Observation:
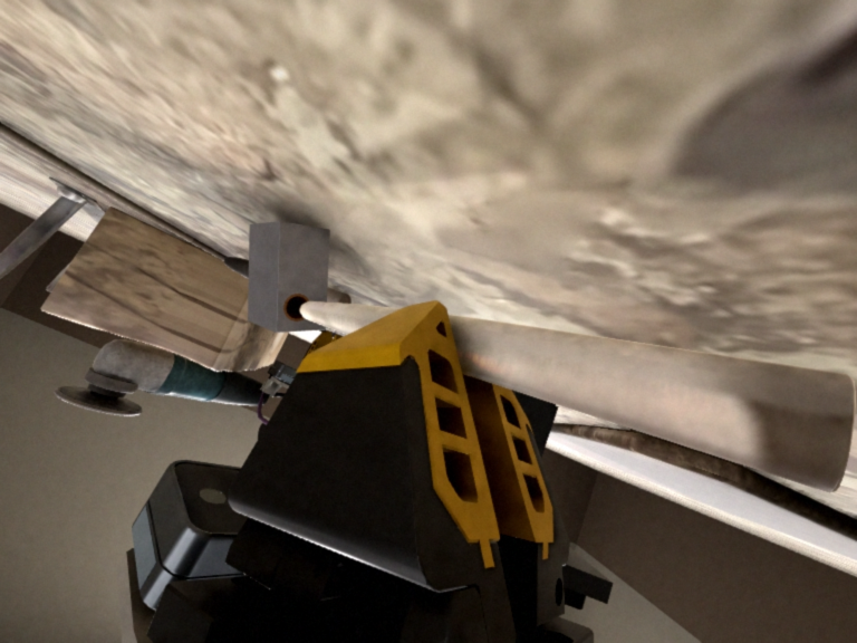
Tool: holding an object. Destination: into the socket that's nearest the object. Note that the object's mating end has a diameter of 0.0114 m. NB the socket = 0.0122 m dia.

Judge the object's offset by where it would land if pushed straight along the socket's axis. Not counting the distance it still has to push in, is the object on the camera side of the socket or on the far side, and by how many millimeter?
On the camera side, 4.1 mm.
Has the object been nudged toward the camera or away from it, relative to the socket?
Toward it
